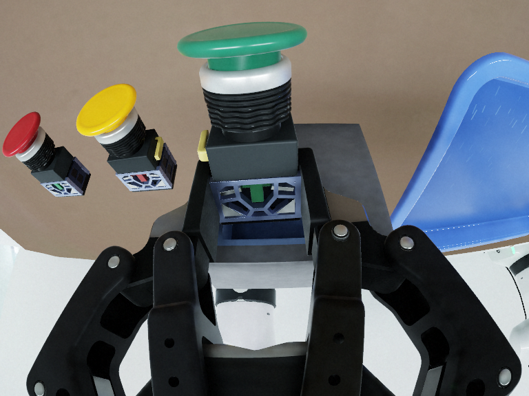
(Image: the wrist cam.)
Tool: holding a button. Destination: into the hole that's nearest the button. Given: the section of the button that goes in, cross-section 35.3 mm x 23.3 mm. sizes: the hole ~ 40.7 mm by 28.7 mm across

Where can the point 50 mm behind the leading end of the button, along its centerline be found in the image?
[249, 104]

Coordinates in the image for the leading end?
[260, 205]

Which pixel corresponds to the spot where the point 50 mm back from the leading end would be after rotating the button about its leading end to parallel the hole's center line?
[249, 119]

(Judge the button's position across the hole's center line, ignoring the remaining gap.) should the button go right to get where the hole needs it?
yes

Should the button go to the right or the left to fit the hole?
It should go to the right.

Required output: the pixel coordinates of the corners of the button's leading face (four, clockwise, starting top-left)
[224, 192], [295, 187], [300, 221], [220, 225]

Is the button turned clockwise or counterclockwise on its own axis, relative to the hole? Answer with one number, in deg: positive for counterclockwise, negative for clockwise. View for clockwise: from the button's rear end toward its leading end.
2

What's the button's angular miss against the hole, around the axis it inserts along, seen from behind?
2 degrees counterclockwise

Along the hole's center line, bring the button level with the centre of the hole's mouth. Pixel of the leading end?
[261, 211]

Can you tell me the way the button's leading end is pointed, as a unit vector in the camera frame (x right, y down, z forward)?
[0.07, 0.71, 0.70]

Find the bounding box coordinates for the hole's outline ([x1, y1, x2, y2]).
[221, 186, 311, 239]

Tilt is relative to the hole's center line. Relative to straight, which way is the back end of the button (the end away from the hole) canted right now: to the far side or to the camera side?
Far side

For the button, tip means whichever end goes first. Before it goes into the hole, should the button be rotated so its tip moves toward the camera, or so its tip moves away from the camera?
It should be rotated so its tip moves away from the camera.

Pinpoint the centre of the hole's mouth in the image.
[266, 211]
